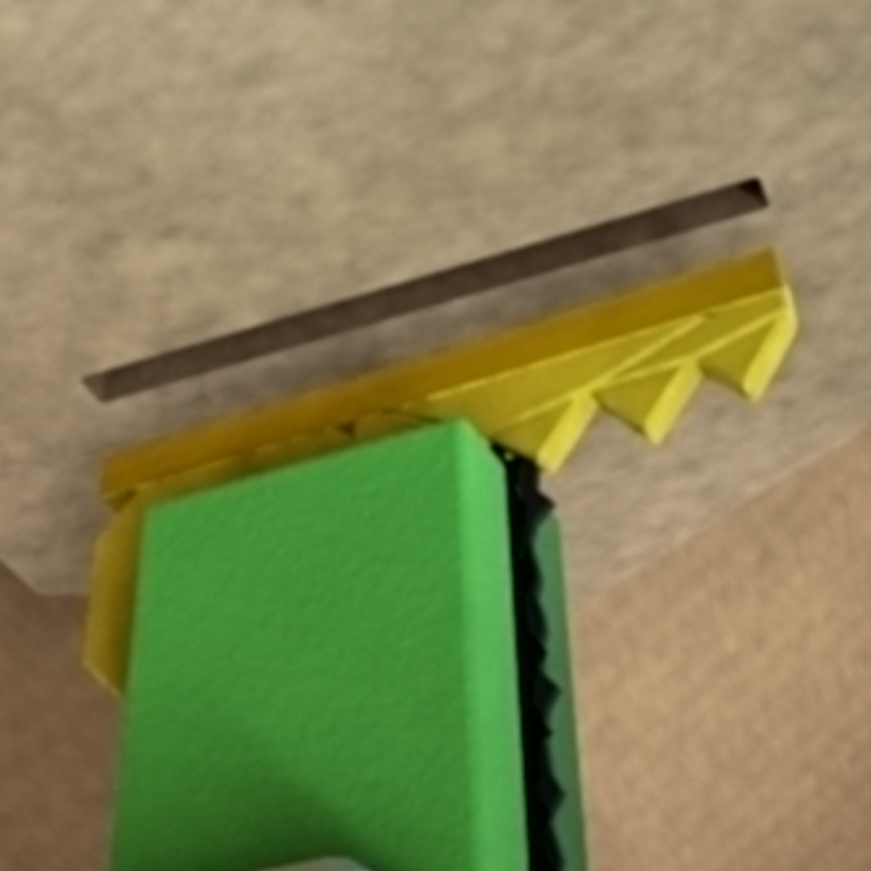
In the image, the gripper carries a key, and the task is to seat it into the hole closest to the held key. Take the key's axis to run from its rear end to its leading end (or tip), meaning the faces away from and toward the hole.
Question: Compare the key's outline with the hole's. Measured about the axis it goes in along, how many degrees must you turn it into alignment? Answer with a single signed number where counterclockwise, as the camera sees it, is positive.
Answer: -6 degrees
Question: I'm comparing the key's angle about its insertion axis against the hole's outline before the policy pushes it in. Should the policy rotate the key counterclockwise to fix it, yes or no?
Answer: No.
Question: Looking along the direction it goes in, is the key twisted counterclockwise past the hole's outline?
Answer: Yes.
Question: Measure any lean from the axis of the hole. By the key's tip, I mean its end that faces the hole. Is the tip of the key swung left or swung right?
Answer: It's swung right.
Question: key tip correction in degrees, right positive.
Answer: -4
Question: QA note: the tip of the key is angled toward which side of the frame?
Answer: Right
